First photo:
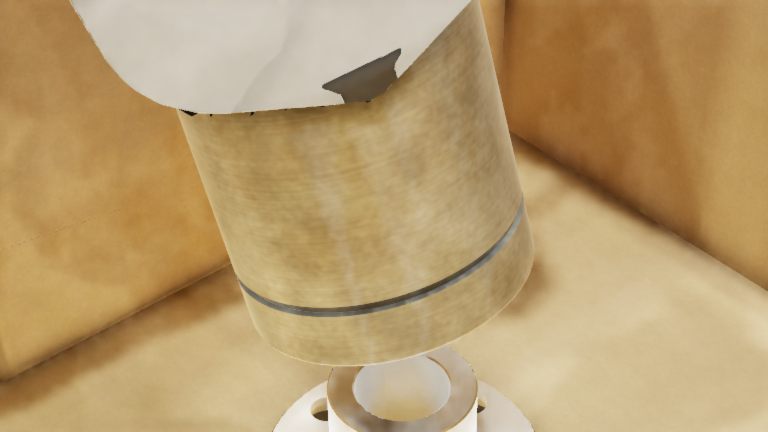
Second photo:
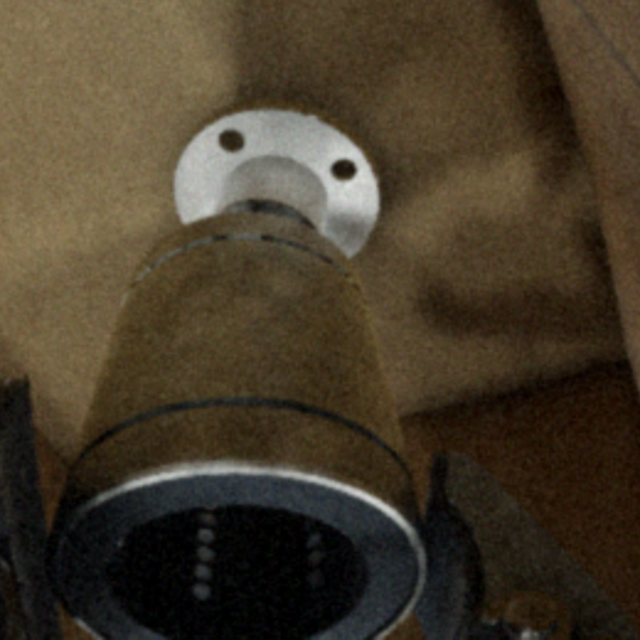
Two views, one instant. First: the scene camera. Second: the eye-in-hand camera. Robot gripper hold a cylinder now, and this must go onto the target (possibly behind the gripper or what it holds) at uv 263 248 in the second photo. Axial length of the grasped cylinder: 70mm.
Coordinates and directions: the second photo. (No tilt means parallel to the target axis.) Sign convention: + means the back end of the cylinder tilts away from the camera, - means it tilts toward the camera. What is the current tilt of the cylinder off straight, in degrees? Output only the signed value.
-12
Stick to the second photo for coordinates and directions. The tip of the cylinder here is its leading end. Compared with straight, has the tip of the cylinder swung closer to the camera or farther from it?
farther
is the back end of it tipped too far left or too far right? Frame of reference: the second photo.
right
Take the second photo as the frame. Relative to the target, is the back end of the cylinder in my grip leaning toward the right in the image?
Yes
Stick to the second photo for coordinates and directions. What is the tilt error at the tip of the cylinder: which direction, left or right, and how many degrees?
Left, 7°
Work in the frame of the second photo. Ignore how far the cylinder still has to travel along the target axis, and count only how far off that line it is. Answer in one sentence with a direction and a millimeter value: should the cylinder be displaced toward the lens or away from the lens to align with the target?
It should be displaced 1.6 mm away from the lens.
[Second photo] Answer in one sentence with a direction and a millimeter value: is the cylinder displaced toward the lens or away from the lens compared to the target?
It is displaced 1.6 mm toward the lens.
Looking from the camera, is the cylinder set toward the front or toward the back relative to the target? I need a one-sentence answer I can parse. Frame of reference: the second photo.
It is set toward the front.
